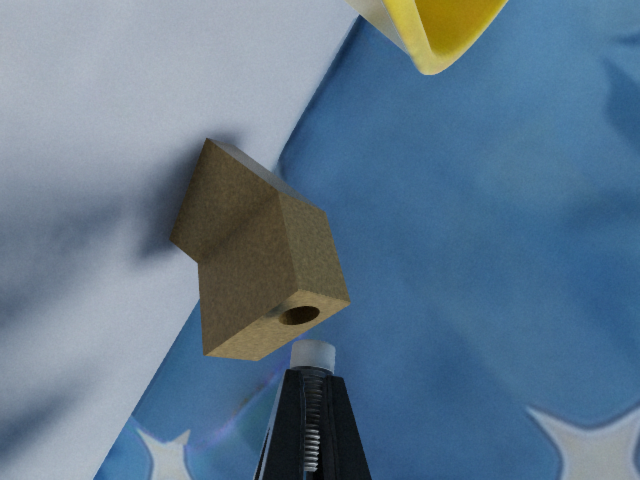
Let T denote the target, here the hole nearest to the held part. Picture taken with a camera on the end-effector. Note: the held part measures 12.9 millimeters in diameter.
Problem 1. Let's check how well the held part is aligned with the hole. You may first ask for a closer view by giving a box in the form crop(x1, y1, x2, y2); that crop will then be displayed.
crop(190, 270, 390, 470)
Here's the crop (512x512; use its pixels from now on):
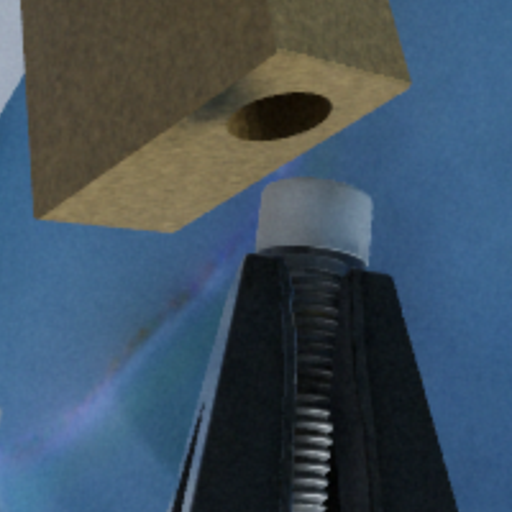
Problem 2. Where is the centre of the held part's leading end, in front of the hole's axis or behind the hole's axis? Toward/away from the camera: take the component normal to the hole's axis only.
in front
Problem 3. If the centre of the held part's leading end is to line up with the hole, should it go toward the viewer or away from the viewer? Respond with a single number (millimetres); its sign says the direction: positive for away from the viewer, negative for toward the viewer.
6.7
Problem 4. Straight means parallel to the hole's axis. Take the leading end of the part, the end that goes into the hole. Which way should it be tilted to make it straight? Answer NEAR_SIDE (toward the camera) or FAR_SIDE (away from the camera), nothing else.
FAR_SIDE
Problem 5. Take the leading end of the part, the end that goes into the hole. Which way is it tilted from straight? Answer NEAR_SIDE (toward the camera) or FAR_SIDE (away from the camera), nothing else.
NEAR_SIDE
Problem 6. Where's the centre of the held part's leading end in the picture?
(317, 192)
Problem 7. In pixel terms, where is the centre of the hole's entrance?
(279, 117)
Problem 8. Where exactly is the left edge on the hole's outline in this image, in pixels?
(226, 129)
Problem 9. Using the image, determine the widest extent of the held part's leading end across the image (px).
111 px
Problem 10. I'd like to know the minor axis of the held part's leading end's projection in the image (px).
32 px
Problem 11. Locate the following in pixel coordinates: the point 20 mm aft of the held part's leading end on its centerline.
(299, 375)
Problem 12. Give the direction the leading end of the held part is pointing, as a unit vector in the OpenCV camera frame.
[0.09, -0.86, 0.51]
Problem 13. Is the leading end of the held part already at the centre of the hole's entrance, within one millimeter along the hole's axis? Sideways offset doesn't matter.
no
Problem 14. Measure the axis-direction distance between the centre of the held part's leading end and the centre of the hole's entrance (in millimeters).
13.3 mm
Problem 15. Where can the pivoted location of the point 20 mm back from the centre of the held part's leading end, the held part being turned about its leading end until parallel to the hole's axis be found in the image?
(355, 369)
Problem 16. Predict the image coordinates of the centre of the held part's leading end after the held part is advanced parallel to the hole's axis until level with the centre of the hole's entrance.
(296, 91)
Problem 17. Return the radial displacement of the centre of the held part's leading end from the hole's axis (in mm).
7.3 mm
